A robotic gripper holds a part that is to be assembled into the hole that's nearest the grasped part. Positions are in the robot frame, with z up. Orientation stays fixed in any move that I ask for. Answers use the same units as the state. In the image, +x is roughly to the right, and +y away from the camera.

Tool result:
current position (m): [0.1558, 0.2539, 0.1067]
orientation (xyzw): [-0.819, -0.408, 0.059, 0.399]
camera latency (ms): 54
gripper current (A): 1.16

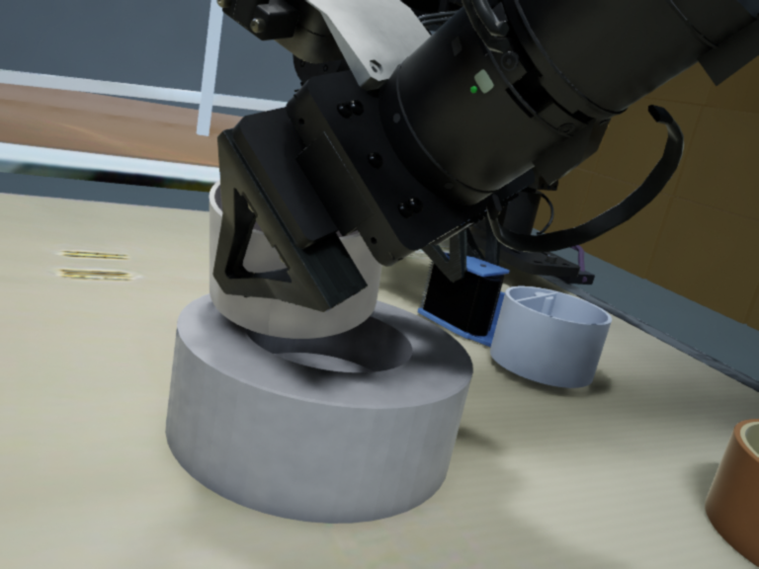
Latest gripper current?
1.16 A
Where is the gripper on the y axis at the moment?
0.2539
